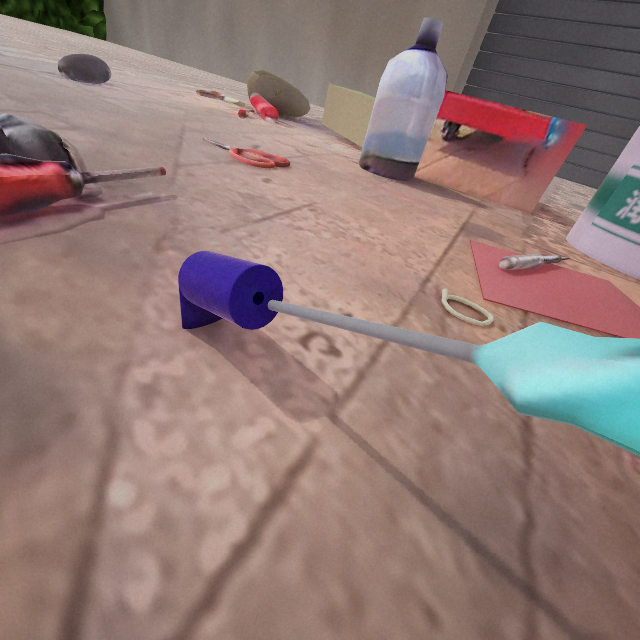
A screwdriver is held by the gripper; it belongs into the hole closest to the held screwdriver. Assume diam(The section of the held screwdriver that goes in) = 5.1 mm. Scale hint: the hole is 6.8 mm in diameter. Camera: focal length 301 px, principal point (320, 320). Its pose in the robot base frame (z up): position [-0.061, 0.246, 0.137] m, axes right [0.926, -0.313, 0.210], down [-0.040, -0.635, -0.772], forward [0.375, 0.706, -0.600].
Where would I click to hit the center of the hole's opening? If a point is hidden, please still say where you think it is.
(258, 298)

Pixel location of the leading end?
(272, 304)

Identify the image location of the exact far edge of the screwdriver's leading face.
(276, 306)

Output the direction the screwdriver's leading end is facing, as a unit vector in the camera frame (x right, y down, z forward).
[-0.70, -0.18, 0.70]

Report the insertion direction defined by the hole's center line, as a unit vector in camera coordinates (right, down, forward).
[-0.74, -0.27, 0.62]

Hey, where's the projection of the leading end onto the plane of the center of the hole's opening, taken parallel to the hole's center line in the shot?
(261, 301)

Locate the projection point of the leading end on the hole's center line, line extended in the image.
(268, 302)

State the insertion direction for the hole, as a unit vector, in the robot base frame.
[-0.44, 0.84, -0.32]

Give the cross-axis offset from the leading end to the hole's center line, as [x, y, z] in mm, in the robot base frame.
[-1.9, -0.3, 1.9]

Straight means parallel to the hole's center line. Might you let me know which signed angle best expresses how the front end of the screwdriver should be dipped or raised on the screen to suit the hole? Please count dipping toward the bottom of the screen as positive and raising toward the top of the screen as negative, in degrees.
-4°

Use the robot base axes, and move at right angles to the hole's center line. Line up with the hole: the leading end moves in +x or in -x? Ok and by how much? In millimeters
-x, 2 mm

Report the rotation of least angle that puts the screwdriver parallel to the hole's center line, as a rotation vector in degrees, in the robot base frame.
[6, 4, 3]

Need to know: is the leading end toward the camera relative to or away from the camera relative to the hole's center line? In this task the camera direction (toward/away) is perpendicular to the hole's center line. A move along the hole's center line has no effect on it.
Away

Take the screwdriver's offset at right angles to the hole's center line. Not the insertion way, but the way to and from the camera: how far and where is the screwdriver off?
3 mm too far from the camera

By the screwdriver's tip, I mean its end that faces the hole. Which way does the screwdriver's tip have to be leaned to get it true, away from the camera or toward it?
Toward

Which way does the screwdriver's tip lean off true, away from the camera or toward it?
Away

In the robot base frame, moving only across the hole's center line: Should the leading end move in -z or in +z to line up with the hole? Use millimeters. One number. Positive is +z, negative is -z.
2
